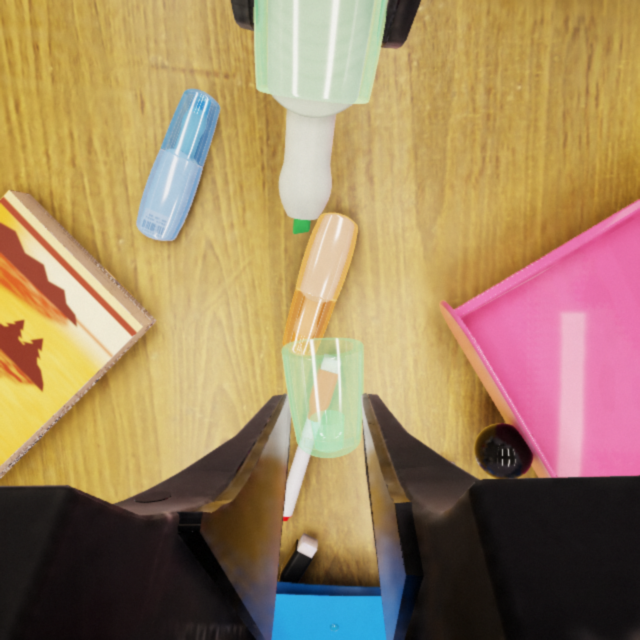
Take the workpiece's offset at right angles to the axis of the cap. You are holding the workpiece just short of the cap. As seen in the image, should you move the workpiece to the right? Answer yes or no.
Yes
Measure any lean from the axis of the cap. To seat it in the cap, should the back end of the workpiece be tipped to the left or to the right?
left
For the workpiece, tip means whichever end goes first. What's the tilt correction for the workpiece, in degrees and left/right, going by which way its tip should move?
9° right
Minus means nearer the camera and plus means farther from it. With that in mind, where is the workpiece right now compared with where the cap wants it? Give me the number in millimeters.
-8.0 mm
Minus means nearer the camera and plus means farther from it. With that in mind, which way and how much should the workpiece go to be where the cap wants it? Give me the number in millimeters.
+8.0 mm
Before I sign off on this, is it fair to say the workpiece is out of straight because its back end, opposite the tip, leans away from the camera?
No
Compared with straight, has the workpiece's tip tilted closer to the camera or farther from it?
Farther from the camera.
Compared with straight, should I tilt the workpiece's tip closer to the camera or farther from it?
Closer to the camera.
